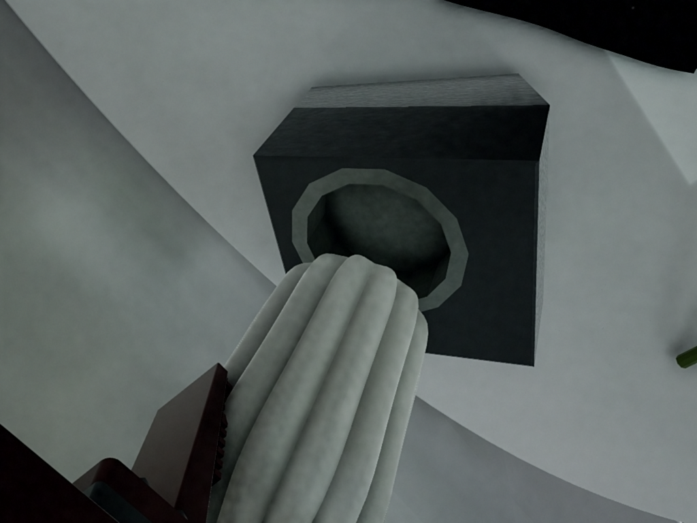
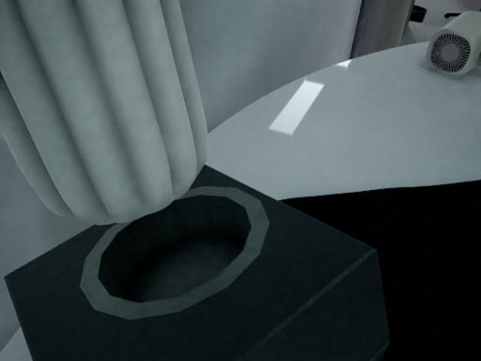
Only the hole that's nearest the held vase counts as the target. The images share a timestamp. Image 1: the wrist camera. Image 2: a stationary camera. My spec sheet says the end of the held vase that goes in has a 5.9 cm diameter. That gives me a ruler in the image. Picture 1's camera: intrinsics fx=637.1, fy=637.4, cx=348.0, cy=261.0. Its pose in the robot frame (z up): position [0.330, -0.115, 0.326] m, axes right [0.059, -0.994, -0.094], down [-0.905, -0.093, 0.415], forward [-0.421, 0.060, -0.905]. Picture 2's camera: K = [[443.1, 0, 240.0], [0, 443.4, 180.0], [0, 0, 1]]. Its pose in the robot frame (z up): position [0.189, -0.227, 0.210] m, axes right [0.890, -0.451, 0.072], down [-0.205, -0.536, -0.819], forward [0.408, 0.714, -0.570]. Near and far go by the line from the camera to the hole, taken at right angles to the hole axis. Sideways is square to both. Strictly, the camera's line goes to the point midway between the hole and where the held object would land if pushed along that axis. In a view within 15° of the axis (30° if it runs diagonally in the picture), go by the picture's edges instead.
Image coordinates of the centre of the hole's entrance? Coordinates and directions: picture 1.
x=376, y=247
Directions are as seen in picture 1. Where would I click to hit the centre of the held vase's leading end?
x=356, y=305
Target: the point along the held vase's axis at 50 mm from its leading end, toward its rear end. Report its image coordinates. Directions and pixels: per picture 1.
x=313, y=404
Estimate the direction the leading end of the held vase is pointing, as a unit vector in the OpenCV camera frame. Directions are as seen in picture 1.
[0.28, -0.56, 0.78]
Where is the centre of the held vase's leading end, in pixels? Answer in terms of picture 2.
x=133, y=185
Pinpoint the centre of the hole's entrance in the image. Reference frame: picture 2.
x=174, y=241
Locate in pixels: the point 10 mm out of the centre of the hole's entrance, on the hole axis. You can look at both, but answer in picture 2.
x=164, y=220
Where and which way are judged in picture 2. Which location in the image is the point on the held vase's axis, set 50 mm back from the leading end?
x=79, y=34
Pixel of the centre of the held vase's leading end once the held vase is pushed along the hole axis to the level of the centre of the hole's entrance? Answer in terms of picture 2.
x=162, y=248
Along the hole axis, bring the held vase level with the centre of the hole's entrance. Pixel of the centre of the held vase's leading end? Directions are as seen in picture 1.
x=378, y=258
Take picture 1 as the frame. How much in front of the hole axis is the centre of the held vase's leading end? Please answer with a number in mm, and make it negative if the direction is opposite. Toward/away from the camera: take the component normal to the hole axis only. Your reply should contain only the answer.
-4.5
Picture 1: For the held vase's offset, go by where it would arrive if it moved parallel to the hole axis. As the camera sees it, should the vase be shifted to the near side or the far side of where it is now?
the near side
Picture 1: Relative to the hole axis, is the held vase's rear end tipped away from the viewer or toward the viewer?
toward
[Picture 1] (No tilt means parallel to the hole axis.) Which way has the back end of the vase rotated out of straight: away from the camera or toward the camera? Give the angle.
Toward the camera, 5°
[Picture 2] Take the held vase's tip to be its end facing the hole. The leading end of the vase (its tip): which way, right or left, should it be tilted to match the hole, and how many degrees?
Right, 5°
